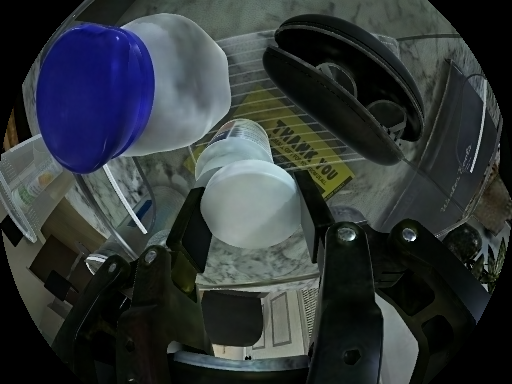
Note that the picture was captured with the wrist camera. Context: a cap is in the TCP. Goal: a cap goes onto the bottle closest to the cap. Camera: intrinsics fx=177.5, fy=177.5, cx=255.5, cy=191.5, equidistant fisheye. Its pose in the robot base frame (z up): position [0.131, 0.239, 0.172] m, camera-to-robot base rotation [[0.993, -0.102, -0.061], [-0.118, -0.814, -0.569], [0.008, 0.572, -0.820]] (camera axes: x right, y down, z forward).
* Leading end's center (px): (252, 202)
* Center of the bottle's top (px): (230, 201)
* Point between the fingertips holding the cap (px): (251, 193)
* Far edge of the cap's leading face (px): (247, 234)
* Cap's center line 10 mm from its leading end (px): (251, 217)
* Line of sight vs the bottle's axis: 39°
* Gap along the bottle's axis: 4.5 mm
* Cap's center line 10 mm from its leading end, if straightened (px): (251, 216)
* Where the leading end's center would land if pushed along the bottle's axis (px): (252, 197)
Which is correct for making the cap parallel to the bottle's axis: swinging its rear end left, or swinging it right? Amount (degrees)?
1° right
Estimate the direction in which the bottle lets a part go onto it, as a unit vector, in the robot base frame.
[0.00, 0.00, -1.00]
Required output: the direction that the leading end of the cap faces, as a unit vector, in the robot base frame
[0.01, 0.01, -1.00]
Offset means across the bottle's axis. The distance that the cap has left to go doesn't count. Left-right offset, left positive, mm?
-11.0 mm
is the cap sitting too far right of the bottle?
yes
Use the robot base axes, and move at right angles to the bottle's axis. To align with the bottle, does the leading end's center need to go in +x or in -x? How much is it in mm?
11.7 mm -x
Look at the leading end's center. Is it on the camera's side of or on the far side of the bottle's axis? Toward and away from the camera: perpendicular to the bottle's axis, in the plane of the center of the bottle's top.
Camera's side
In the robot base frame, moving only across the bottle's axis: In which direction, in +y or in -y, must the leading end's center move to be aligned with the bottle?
-y
